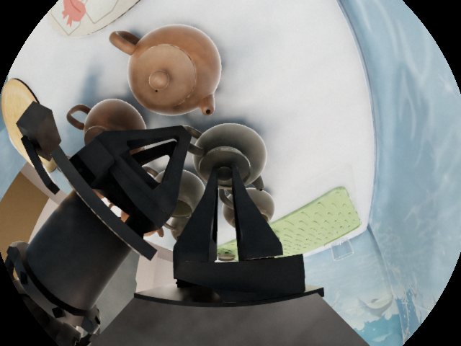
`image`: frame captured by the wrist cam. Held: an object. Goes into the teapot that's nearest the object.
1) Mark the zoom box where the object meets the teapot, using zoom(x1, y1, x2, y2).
zoom(170, 110, 280, 220)
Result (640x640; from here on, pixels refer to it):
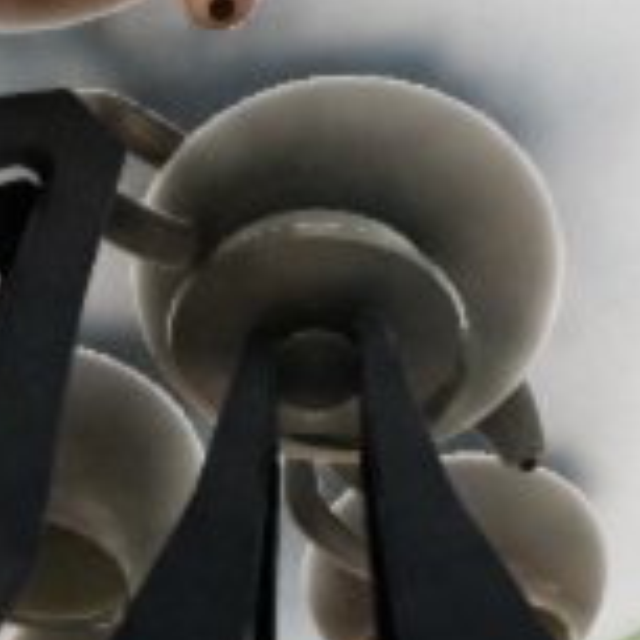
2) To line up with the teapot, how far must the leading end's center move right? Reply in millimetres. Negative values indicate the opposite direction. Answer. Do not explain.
+5
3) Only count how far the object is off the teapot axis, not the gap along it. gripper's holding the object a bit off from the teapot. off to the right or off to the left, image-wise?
to the left
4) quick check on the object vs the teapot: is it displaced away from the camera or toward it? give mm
toward the camera, 20 mm
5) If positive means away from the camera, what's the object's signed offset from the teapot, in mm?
-20 mm
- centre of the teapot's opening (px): (349, 372)
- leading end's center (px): (316, 295)
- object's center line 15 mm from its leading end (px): (316, 369)
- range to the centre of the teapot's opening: 16.8 cm
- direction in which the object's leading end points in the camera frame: [-0.03, -0.76, 0.65]
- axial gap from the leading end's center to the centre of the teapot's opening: 3 mm
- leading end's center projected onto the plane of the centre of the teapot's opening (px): (316, 282)
